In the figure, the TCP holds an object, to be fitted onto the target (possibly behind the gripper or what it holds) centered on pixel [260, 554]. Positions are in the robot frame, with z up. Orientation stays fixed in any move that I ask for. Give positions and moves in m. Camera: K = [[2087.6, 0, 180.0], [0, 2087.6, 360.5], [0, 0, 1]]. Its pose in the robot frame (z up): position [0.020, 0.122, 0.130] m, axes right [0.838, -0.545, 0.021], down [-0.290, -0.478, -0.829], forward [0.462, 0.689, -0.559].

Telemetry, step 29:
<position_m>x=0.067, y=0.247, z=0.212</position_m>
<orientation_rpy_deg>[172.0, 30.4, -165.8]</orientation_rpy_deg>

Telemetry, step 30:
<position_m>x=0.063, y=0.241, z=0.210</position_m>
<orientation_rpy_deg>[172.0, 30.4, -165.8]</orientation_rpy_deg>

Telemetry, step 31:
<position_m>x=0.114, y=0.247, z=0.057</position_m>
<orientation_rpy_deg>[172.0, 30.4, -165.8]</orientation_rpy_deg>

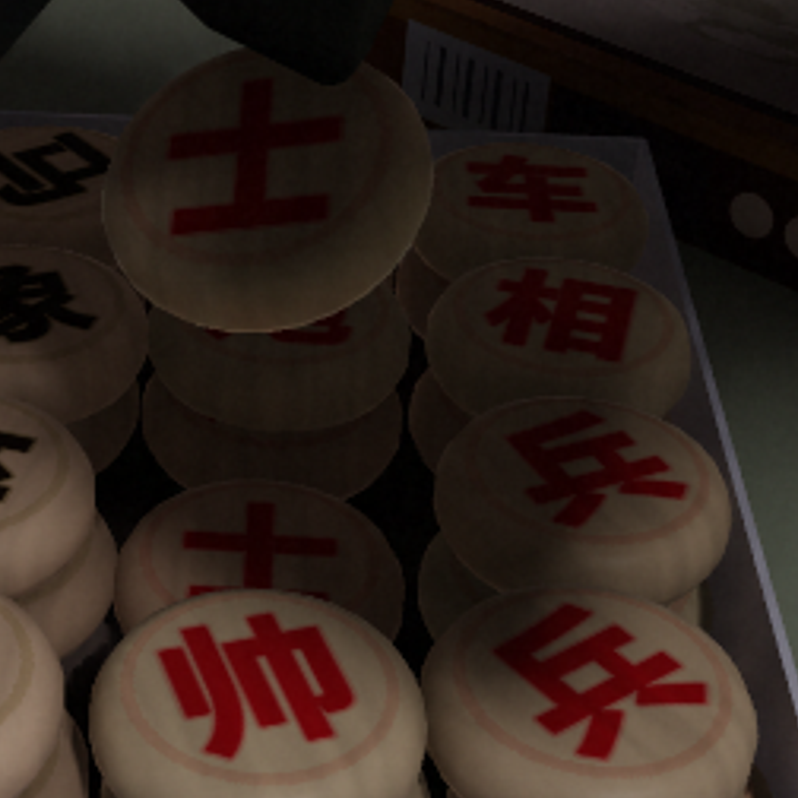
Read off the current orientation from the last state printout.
[172.0, 30.4, -165.8]
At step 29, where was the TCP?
x=0.067, y=0.247, z=0.212
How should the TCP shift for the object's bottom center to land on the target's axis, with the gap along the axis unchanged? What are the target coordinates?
x=0.114, y=0.247, z=0.057
